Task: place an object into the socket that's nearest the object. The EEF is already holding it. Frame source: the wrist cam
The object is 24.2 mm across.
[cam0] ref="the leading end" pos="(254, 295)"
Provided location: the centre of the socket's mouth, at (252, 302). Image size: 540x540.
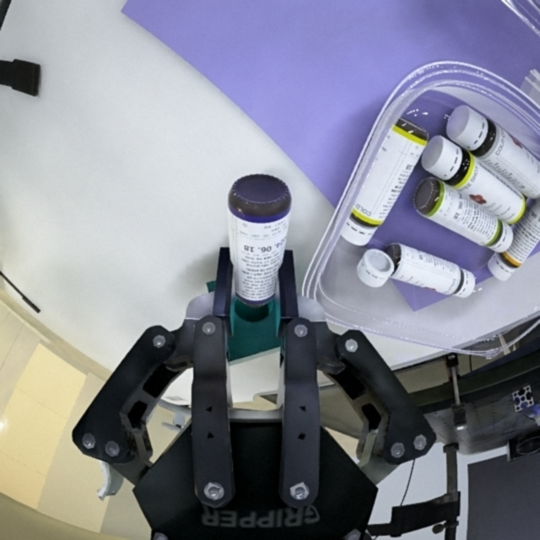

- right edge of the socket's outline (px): (272, 306)
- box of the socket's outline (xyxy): [232, 282, 273, 321]
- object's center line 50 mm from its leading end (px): (258, 228)
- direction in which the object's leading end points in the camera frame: [-0.07, 0.63, 0.77]
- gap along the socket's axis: 19.1 mm
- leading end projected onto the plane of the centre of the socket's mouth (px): (252, 305)
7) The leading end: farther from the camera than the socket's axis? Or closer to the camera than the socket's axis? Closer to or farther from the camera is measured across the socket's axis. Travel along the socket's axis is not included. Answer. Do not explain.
closer
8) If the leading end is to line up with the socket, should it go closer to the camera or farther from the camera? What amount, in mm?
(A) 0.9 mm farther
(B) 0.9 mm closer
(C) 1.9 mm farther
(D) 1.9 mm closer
C
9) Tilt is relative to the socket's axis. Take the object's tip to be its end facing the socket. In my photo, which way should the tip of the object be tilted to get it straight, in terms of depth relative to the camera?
Away from the camera
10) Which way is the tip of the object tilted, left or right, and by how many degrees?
Right, 5 degrees
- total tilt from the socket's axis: 16°
